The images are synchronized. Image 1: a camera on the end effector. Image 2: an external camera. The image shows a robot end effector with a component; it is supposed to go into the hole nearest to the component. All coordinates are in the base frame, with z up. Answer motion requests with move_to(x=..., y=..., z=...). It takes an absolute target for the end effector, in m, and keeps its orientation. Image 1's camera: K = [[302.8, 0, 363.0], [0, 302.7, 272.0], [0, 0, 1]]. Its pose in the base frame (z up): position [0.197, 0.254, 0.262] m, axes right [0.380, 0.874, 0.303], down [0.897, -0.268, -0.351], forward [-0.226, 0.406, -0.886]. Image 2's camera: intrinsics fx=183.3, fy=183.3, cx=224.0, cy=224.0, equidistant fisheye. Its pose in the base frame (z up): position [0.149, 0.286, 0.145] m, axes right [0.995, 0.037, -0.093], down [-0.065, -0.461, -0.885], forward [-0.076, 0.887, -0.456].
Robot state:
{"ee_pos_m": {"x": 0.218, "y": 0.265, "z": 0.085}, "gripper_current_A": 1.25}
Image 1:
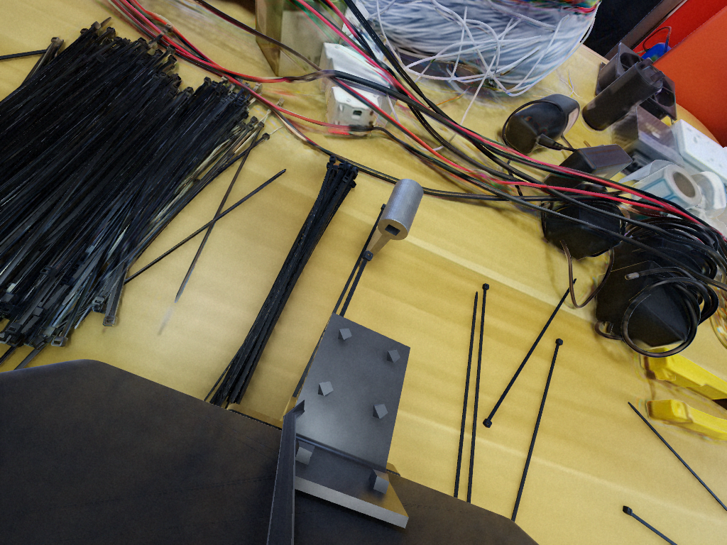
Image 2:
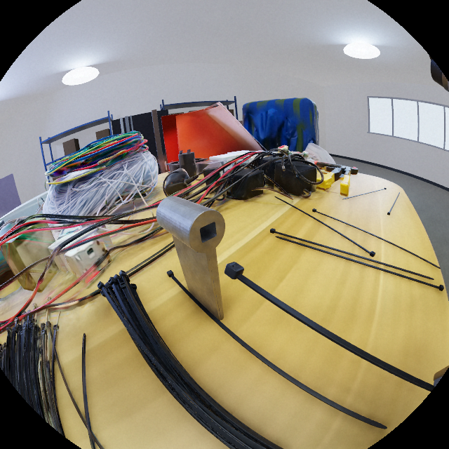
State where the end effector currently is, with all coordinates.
{"x": 0.218, "y": 0.265, "z": 0.085}
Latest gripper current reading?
1.25 A
